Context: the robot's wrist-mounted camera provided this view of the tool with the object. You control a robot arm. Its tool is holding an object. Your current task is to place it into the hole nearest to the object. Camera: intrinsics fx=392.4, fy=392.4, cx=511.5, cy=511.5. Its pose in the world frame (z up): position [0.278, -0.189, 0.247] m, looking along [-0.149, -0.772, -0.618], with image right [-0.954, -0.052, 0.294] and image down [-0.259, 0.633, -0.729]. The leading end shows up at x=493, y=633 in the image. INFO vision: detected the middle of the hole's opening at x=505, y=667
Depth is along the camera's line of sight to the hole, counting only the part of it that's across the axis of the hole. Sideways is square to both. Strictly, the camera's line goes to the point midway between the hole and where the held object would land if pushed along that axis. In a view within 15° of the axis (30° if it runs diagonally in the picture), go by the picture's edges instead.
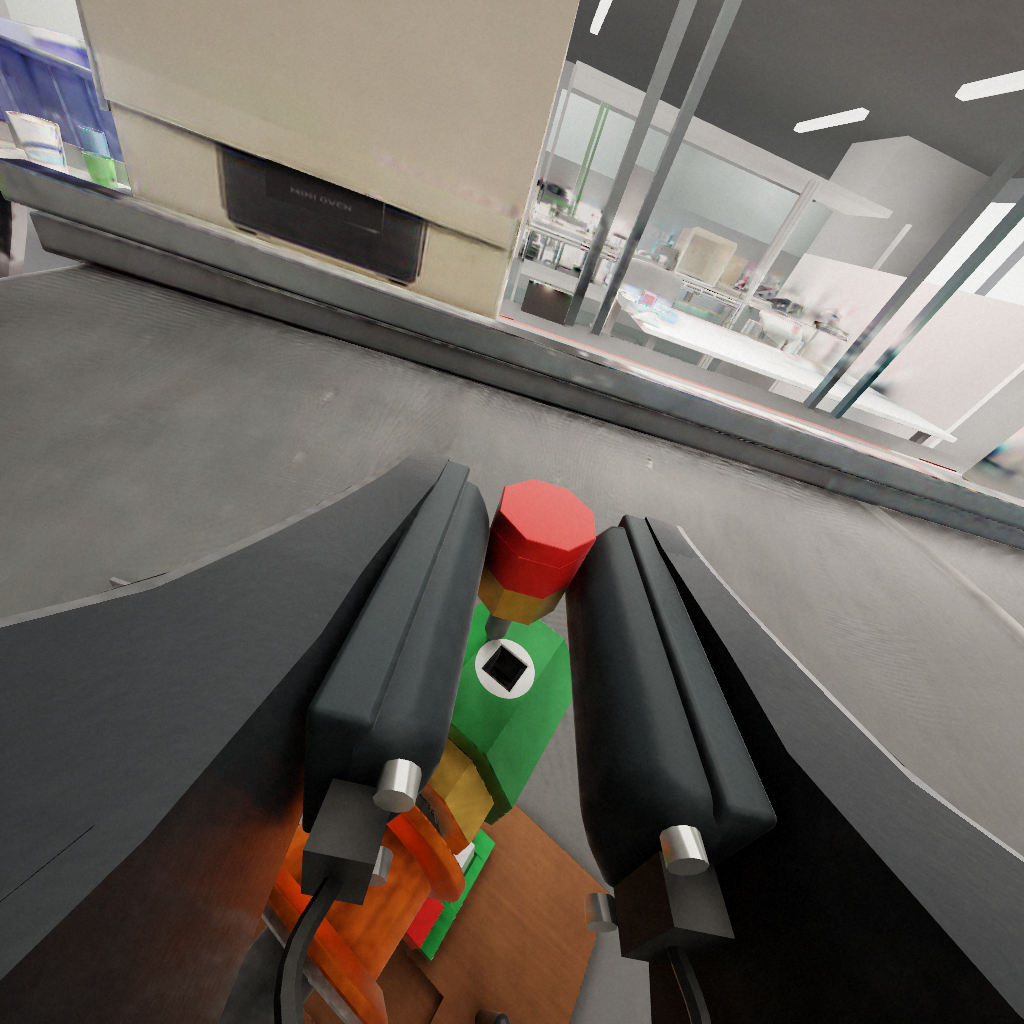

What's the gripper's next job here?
Shift the object 5.6 mm to the right and 5.2 mm nearer to the camera. Then guide it straight in.

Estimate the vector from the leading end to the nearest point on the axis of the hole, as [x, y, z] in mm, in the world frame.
[-3.4, 6.9, 0.0]

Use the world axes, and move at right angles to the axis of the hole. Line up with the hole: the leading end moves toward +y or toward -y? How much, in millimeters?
6.9 mm +y

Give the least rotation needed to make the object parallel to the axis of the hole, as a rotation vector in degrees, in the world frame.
[0, -1, 0]

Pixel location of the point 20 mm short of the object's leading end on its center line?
x=519, y=576

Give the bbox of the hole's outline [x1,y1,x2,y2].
[483, 646, 526, 689]

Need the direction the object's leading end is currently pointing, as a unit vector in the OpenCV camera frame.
[-0.27, 0.73, 0.63]

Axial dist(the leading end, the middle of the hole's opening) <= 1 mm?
yes

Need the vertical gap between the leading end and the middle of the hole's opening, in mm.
0.6

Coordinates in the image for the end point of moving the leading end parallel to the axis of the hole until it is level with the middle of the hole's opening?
x=492, y=635
